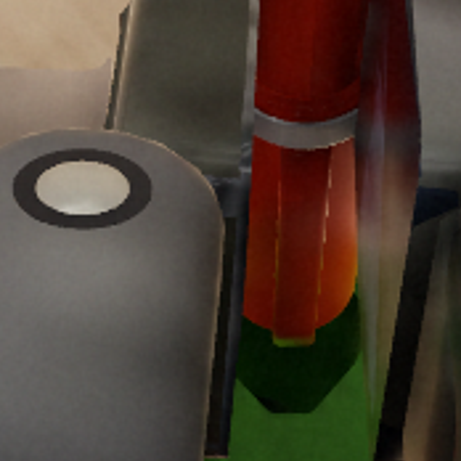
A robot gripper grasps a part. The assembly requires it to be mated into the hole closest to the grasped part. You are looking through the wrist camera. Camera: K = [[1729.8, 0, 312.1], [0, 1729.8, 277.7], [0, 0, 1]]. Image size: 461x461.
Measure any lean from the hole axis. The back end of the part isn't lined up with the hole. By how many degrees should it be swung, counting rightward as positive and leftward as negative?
+5°
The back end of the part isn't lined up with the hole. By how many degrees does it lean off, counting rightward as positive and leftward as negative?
-5°
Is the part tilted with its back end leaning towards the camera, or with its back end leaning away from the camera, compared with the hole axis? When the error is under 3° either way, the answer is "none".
none
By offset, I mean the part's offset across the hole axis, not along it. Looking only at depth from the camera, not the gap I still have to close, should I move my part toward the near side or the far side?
Toward the near side.
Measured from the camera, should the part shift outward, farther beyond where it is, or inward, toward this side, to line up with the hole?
Inward
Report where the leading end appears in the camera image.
(290, 283)
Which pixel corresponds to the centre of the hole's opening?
(286, 332)
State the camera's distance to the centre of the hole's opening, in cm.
14.8 cm
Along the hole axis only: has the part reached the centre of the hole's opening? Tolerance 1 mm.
Yes
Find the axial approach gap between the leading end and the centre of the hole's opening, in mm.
0.5
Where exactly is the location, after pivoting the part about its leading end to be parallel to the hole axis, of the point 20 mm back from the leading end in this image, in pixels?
(320, 164)
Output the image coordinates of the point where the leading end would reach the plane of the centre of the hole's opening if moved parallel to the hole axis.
(289, 286)
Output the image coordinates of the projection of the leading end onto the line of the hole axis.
(287, 329)
